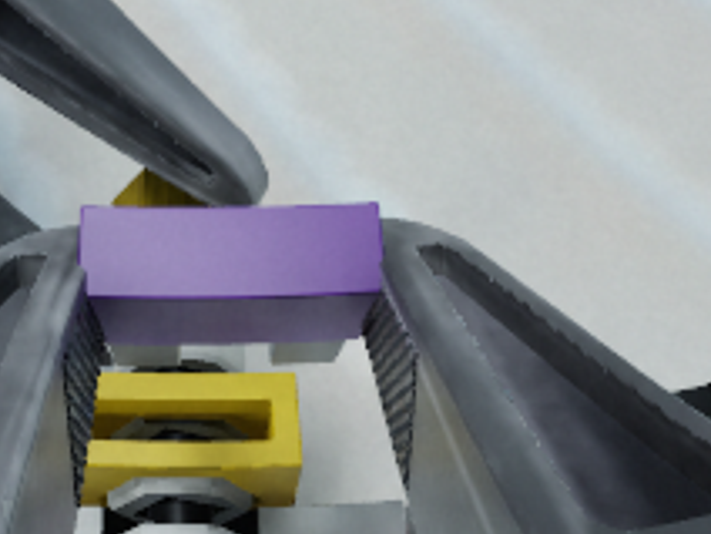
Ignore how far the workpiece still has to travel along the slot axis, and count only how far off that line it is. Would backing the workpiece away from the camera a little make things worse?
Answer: No
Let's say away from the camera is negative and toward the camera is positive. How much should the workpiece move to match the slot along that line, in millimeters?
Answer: -3.7 mm
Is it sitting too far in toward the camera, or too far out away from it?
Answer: Too far in toward the camera
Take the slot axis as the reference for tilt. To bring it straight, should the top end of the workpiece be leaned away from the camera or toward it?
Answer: Lean it 16 degrees away from the camera.
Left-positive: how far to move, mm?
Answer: 5.5 mm
